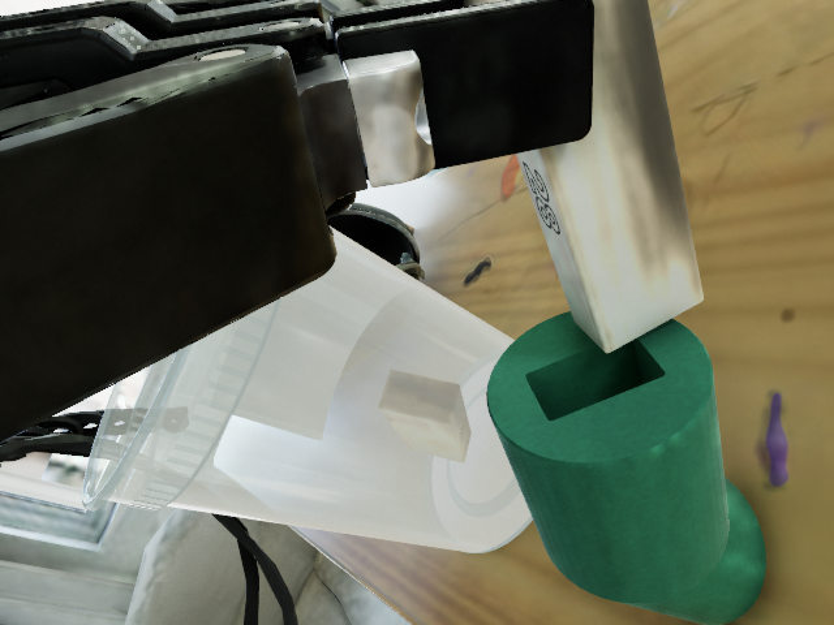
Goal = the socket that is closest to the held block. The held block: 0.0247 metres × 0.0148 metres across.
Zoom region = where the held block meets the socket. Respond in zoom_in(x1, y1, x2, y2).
zoom_in(424, 110, 834, 520)
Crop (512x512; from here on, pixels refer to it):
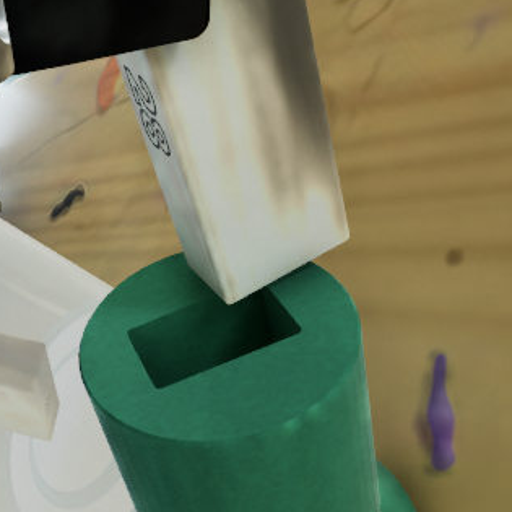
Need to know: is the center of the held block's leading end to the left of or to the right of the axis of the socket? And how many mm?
12.1 mm right
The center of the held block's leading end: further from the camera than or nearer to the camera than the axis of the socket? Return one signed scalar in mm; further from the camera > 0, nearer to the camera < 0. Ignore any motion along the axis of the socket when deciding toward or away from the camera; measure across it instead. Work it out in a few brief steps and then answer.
Leading end at (266, 253), socket at (210, 331)
Gap along the axis ≈ 1.3 mm
Pushed straight in, it lands at (267, 258)
Its miss has a component of 60.3 px further from the camera
Scale that way ≈ 3.85 px/mm
Offset = 60.3 / 3.85 = 15.7 mm
=> 15.7
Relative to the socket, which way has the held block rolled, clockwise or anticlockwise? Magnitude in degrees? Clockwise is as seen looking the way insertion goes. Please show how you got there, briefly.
Across its leading end, its midline runs from (207, 286) to (325, 220)
Matched to the socket, that would run from (203, 282) to (330, 224)
So it's rolled about 7° anticlockwise
=> 7° anticlockwise
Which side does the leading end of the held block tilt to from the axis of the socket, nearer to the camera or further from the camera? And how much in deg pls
1° further
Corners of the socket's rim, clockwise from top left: (125, 331), (259, 276), (304, 331), (156, 390)
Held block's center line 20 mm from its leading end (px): (242, 165)
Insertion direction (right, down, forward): [0.34, 0.76, 0.56]
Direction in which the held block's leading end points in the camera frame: [0.39, 0.73, 0.55]
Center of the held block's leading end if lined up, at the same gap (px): (208, 325)
